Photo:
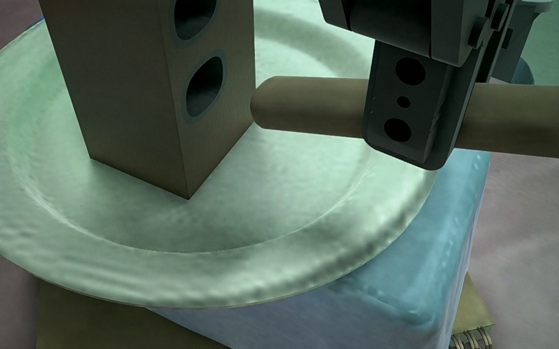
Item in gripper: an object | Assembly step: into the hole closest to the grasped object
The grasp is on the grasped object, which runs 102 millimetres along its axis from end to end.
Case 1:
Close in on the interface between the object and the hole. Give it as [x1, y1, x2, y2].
[130, 0, 410, 280]
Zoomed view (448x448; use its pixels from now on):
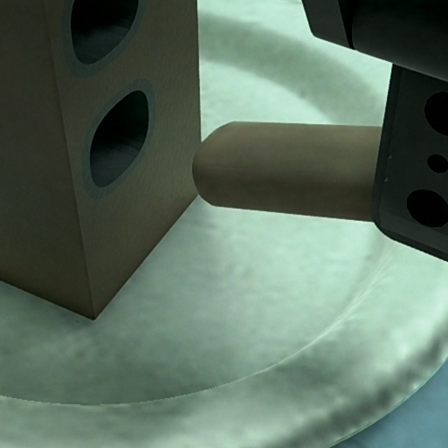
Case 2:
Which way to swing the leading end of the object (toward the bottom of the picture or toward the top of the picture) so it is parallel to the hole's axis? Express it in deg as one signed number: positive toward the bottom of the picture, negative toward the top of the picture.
-12
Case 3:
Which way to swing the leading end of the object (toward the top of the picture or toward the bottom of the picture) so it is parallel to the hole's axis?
up
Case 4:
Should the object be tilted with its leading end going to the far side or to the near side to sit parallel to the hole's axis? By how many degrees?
near side, 16°
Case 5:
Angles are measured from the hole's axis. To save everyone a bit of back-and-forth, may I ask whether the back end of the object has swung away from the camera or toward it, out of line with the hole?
Toward
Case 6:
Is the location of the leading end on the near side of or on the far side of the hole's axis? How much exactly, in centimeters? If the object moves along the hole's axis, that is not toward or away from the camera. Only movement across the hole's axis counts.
near side, 0.13 cm
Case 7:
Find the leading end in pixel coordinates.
(218,162)
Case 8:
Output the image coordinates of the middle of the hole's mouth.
(120,138)
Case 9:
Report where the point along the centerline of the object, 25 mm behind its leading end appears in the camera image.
(331,170)
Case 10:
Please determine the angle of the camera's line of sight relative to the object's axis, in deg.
53°
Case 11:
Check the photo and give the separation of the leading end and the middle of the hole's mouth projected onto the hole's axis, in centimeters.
2.21 cm
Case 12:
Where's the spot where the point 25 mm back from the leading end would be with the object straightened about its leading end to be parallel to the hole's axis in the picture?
(338,204)
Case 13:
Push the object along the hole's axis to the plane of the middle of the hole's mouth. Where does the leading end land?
(120,128)
